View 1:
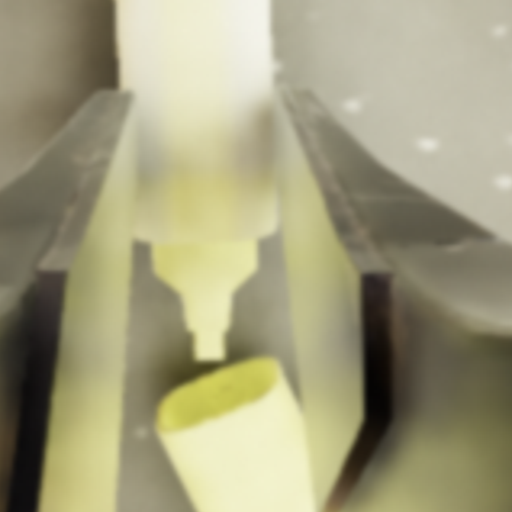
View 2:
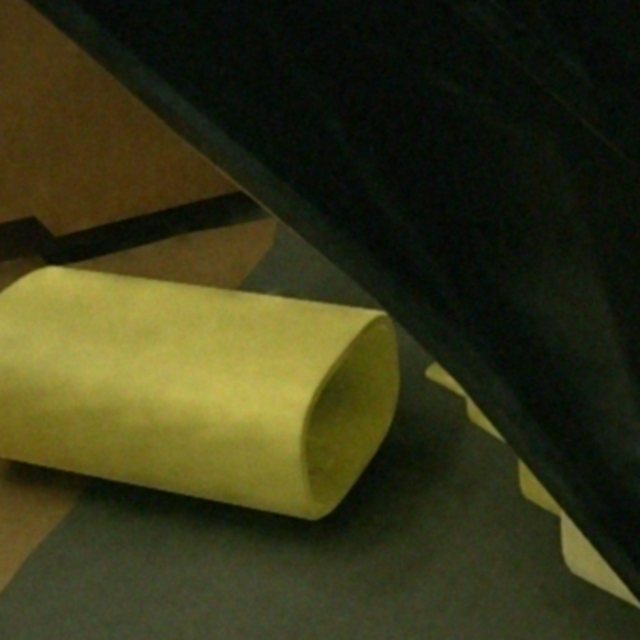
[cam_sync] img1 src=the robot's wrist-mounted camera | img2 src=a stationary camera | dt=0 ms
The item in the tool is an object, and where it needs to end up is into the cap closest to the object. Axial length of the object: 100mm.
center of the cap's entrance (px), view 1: [216, 393]
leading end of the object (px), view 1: [209, 358]
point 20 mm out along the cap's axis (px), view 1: [170, 296]
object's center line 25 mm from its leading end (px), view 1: [202, 212]
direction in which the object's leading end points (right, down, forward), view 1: [0.05, 0.98, 0.17]
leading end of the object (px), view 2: [442, 363]
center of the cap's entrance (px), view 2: [353, 412]
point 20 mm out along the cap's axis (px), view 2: [542, 444]
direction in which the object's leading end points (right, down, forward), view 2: [-0.77, -0.31, 0.55]
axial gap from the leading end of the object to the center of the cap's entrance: 11.7 mm
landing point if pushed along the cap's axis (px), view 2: [327, 345]
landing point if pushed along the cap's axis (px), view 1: [238, 418]

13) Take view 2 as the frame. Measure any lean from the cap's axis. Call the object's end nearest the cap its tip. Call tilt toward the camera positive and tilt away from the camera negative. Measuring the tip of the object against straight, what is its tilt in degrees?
-17°

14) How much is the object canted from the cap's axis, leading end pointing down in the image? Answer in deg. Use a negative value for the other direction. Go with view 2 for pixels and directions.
-13

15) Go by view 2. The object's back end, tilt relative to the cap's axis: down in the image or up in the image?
down

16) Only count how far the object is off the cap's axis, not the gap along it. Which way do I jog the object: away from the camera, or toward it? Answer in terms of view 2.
away

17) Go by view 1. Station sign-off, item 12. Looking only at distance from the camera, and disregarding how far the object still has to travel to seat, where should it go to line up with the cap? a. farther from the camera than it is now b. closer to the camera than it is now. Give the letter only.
a
